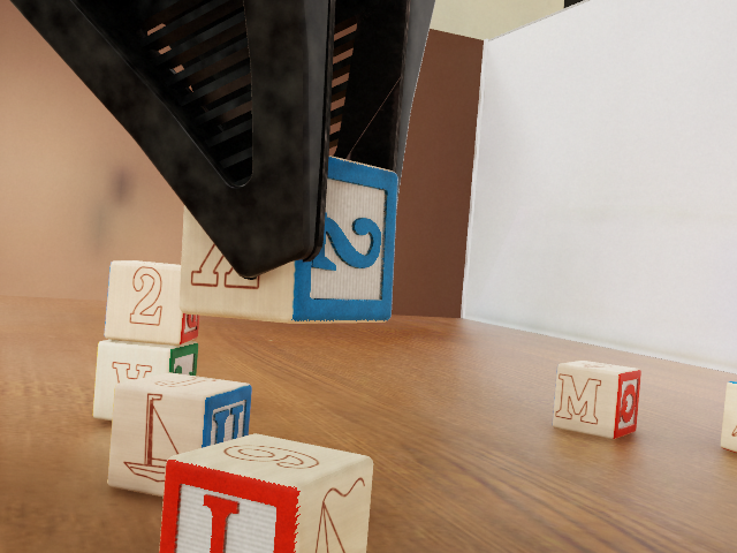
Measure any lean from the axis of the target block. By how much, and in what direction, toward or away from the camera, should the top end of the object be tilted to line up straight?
2° toward the camera
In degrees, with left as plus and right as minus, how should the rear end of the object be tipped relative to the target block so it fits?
-2°
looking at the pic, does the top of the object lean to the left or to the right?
left
